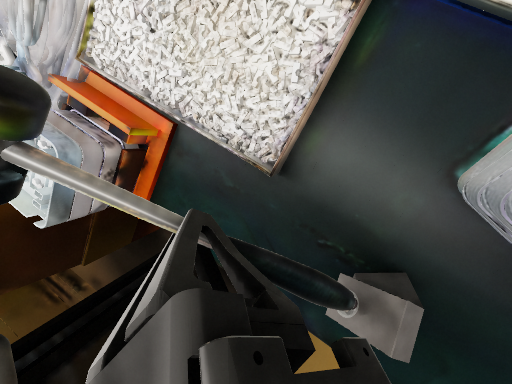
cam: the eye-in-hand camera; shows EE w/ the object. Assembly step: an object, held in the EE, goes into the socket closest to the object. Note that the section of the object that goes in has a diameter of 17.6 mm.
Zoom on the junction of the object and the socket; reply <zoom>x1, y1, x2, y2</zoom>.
<zoom>300, 260, 400, 360</zoom>
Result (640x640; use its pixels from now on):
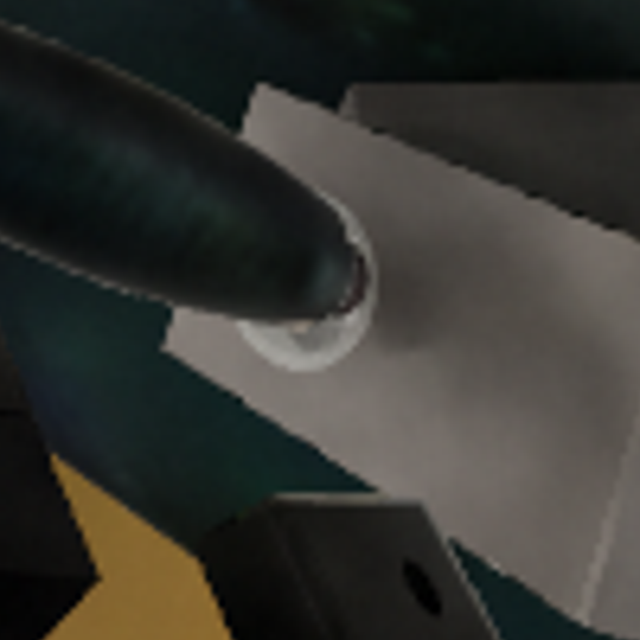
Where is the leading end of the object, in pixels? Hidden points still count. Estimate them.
(339, 278)
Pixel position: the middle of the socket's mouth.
(297, 276)
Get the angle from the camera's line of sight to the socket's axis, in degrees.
35
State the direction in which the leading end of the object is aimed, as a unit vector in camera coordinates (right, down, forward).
[0.77, 0.47, 0.43]
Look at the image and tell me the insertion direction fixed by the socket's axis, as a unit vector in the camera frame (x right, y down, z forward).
[0.77, 0.46, 0.44]
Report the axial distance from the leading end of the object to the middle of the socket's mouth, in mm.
10.6
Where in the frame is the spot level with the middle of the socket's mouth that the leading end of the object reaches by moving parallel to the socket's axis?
(384, 298)
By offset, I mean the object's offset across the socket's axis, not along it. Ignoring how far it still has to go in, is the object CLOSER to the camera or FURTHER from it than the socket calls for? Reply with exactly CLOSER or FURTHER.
CLOSER
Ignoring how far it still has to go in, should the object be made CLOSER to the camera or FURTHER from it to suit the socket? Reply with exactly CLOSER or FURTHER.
FURTHER
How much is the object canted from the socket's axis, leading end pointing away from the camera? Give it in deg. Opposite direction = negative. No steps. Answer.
-1
